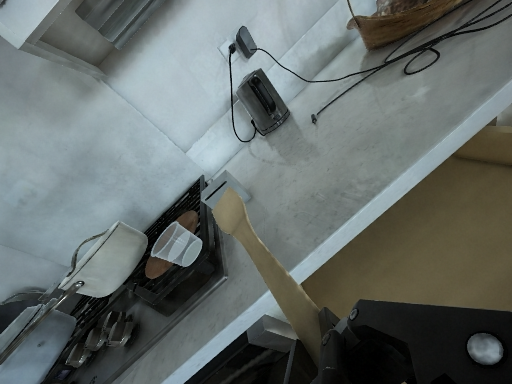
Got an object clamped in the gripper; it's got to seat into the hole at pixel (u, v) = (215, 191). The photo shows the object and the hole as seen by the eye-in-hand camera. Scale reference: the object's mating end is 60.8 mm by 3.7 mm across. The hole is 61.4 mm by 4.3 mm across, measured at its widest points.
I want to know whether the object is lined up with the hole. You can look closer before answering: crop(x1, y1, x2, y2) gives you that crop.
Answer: crop(170, 150, 390, 370)
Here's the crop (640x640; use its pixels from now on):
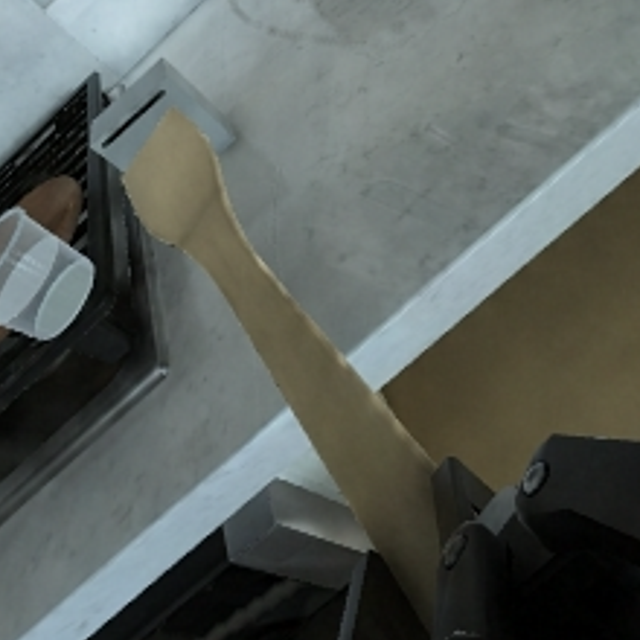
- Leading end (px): (147, 141)
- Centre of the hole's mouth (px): (133, 119)
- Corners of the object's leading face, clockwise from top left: (169, 106), (172, 108), (125, 176), (121, 174)
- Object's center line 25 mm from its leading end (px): (158, 157)
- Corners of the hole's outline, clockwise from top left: (104, 142), (158, 92), (162, 96), (108, 145)
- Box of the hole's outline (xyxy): [104, 92, 162, 145]
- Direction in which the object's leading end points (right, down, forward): [-0.45, -0.35, 0.82]
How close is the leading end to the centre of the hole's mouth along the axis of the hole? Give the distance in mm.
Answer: Unclear from this far: about 68 to 109 mm. A closer look would settle it.
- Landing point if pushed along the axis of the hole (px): (141, 94)
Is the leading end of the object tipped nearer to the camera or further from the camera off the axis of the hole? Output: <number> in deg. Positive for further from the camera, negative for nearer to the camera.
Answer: +5
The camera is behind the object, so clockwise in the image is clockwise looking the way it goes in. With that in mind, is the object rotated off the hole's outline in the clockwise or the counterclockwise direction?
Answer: It's rotated off in the counterclockwise direction.
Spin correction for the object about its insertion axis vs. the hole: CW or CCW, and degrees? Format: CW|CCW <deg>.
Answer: CW 9
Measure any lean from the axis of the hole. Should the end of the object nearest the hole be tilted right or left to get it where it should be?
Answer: right
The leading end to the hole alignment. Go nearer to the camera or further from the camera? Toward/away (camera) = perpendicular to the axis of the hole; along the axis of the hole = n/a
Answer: Further
